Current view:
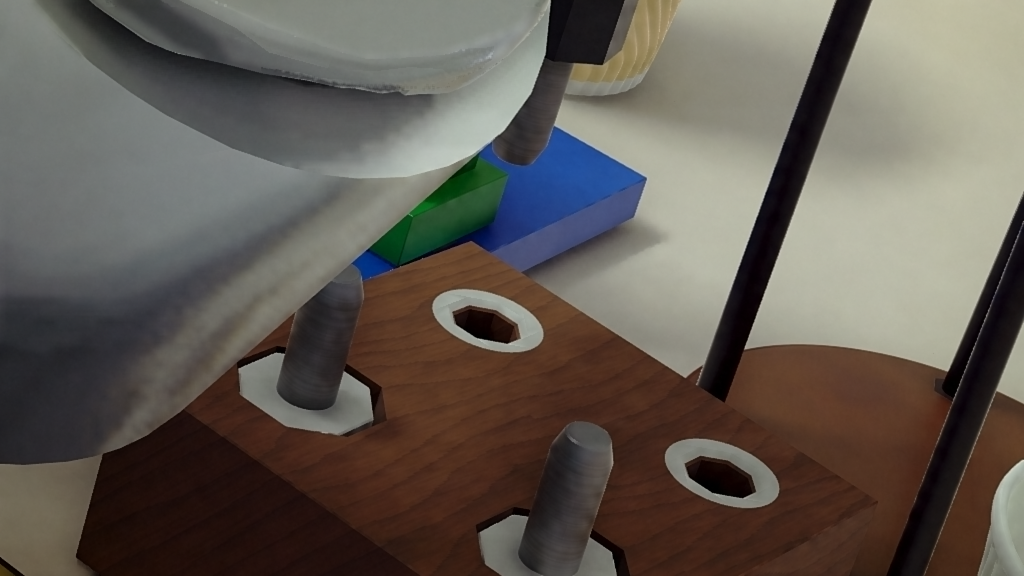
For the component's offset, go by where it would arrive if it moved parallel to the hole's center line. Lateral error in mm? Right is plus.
-4.6 mm
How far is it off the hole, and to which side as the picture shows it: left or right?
4.6 mm to the left
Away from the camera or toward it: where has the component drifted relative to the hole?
Away from it
